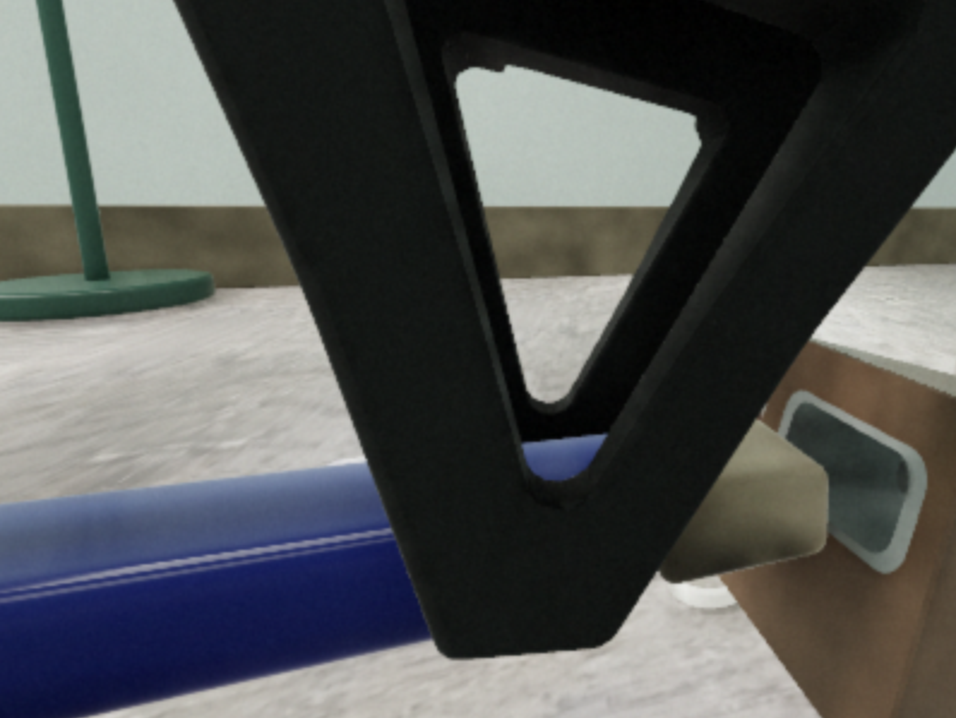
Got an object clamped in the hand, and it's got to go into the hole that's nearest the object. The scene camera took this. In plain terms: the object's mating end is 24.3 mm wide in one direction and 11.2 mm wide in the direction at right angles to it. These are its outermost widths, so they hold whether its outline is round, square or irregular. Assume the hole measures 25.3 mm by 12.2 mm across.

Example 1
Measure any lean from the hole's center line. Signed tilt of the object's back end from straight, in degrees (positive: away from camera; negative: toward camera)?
+12.5°

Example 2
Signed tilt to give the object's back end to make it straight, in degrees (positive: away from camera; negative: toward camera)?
-12.5°

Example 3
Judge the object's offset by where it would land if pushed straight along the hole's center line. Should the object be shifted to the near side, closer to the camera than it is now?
Yes

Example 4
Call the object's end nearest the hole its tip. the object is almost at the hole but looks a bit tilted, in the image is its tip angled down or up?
its tip is angled up.

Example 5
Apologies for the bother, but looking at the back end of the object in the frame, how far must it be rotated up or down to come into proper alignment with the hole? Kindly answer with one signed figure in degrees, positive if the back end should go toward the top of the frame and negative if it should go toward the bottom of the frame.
+13.4°

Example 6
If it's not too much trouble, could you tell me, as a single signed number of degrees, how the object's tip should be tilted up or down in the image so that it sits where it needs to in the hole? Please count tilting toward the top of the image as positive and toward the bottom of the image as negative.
-13.4°

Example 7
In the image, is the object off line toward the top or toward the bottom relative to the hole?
Toward the bottom

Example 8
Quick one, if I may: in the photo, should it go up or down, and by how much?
Up, 1.7 mm

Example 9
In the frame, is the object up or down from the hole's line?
It's down from the line in the frame.

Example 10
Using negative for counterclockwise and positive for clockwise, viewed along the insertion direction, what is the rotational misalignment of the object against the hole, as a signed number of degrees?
-3.7°

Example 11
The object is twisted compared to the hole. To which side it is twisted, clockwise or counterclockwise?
Counterclockwise
